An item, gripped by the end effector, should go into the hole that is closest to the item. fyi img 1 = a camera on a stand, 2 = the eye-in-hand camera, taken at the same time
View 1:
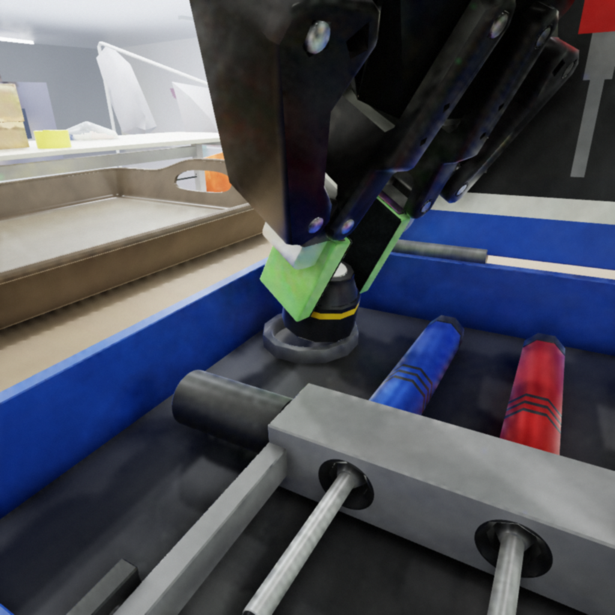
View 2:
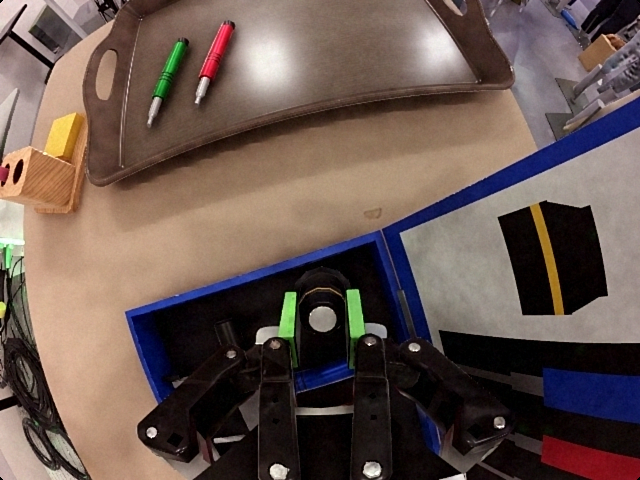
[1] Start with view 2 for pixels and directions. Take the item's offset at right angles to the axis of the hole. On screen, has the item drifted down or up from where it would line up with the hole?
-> Down

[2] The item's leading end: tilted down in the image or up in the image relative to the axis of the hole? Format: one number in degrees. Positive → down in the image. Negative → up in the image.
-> -12

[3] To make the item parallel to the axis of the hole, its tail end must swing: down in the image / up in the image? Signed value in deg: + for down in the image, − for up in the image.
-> -12
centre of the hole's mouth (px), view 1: (310, 327)
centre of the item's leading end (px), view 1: (317, 322)
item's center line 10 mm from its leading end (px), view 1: (321, 301)
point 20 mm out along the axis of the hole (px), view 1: (309, 281)
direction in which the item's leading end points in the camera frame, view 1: [-0.13, 0.84, 0.53]
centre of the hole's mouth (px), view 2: (322, 296)
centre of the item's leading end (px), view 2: (322, 304)
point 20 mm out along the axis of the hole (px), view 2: (322, 300)
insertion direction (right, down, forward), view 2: [0.03, 0.10, 1.00]
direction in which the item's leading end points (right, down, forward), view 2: [0.01, -0.11, 0.99]
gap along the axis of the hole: 4 mm
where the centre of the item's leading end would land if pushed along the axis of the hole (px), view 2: (322, 303)
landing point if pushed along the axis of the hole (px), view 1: (317, 330)

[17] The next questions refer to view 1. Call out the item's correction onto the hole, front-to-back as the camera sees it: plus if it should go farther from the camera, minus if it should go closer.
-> +3 mm

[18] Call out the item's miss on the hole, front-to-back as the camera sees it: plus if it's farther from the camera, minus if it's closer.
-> -3 mm

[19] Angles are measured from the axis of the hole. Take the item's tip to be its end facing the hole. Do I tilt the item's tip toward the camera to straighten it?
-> Yes.

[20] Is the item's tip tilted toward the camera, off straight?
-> No.
